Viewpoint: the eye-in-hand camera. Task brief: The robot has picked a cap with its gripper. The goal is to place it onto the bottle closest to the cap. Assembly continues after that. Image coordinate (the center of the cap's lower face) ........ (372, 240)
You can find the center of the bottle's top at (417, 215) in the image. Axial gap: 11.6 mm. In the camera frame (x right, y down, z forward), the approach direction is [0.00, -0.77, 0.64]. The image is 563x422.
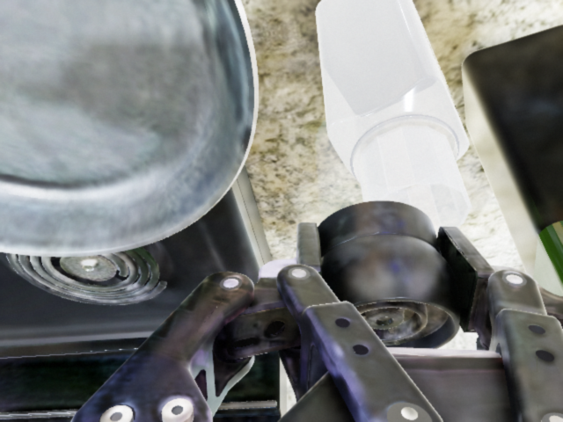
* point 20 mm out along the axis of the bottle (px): (428, 256)
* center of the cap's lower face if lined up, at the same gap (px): (423, 238)
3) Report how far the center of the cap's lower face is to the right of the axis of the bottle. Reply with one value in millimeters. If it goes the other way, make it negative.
-19.2
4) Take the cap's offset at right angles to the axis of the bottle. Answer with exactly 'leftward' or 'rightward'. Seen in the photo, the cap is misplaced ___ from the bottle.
leftward
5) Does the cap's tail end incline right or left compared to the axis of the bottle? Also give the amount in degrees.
0.2° left
